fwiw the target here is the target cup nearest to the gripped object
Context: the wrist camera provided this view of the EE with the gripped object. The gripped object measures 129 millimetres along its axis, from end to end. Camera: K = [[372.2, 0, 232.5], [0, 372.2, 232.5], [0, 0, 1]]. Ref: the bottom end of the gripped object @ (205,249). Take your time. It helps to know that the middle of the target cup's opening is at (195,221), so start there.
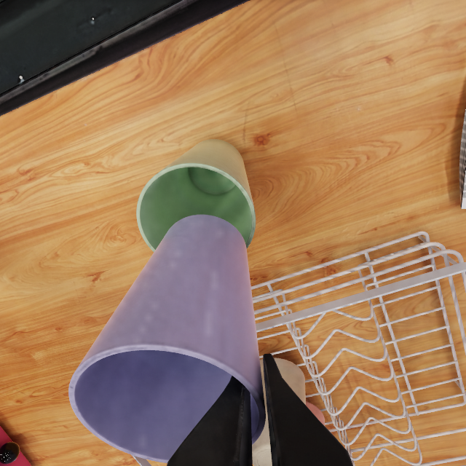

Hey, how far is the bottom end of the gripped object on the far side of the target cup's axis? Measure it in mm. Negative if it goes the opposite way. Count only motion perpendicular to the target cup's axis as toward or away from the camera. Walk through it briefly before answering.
Leading end at (205,249), target cup at (195,221)
Gap along the axis ≈ 7.9 mm
Pushed straight in, it lands at (206,243)
Its miss has a component of 18.3 px to the far side
Scale that way ≈ 1.18 px/mm
Offset = 18.3 / 1.18 = 15.5 mm
Final answer: 15.5
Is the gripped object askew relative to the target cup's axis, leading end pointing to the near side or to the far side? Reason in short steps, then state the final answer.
Leading end at (205,249)
50 mm back along its center line: (194,294)
If it were straight, that would be at (194,289)
The difference has a component of 5.2 px to the far side
At about 1.3 px/mm, that's 5.2 / 1.3 = 4.0 mm
Its tail end leans asin(4.0 / 50) = 5° that way, so its leading end points to the near side
Final answer: near side
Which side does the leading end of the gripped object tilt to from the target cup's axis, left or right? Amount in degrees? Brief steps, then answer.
Leading end at (205,249)
50 mm back along its center line: (194,294)
If it were straight, that would be at (194,289)
The difference has a component of 2.0 px right
At about 1.61 px/mm, that's 2.0 / 1.61 = 1.2 mm
Its tail end leans asin(1.2 / 50) = 1° that way, so its leading end points left
Final answer: 1° left
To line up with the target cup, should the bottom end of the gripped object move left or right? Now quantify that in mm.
12.9 mm left
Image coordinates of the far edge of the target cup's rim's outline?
(182,266)
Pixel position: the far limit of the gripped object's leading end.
(195,279)
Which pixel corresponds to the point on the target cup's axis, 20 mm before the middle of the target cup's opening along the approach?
(190,233)
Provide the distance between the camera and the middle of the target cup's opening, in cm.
27.5 cm
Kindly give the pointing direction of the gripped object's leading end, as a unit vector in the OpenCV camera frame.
[0.07, -0.53, 0.84]
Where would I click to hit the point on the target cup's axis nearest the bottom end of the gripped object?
(193,226)
